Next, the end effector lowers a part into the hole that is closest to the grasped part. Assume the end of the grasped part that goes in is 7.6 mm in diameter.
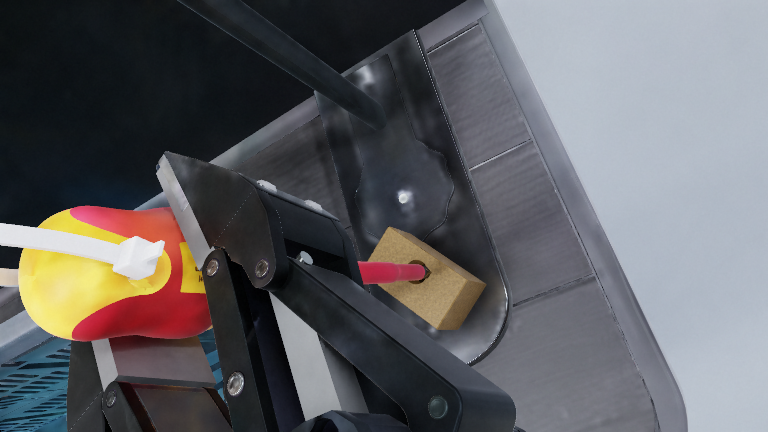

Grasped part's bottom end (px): (430, 272)
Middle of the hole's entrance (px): (416, 272)
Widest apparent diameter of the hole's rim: 25 px
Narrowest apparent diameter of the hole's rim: 22 px
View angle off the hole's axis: 24°
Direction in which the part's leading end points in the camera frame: [0.44, 0.08, 0.89]
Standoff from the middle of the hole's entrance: 0.5 mm
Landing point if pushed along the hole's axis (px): (430, 272)

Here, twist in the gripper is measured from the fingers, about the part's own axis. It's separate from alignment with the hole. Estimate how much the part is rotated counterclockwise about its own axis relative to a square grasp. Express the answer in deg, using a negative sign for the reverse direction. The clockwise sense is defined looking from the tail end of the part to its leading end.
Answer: +5

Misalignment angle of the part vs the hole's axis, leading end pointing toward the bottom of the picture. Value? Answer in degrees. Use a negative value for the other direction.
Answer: -5

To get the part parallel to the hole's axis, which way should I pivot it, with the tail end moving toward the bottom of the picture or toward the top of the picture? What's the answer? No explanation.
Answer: Up

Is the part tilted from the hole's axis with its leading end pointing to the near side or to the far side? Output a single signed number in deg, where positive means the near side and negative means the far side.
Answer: -1

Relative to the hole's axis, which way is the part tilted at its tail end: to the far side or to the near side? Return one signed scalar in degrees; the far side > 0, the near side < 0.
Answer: -1

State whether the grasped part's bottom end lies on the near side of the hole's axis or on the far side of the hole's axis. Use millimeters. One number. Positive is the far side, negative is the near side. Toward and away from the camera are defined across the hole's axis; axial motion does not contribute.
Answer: -8.1

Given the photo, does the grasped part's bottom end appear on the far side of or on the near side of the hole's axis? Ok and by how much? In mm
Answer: Near side, 8.1 mm
